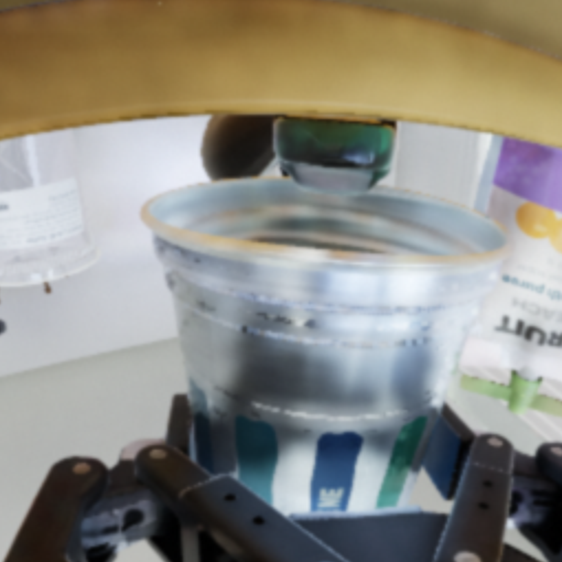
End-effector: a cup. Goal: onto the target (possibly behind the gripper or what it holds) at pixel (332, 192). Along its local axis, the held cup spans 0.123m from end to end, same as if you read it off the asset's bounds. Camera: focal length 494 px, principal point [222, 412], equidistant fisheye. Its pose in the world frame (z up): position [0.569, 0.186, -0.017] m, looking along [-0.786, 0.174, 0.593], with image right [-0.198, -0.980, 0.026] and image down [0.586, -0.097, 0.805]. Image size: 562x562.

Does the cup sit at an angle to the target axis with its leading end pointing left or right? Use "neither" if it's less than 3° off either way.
neither
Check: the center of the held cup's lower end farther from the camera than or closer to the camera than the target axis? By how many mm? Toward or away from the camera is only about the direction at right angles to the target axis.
Unclear from this view: somewhere between 6 mm closer and 8 mm farther. I'd look again from closer, or from another side.
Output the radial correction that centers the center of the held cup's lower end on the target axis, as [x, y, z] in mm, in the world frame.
[-2.0, -0.7, 0.0]
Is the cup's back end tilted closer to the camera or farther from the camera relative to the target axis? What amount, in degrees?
Closer, 1°
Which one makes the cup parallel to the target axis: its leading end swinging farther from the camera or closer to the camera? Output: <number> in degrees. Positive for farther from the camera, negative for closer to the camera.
-1
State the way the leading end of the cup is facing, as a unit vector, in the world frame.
[-0.02, -0.01, -1.00]
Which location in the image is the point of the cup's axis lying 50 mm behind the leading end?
[316, 368]
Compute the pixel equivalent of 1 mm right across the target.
3.8
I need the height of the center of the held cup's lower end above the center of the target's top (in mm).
2 mm
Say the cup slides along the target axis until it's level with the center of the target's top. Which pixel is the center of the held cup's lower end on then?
[329, 193]
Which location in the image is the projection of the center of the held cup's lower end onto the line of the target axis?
[332, 200]
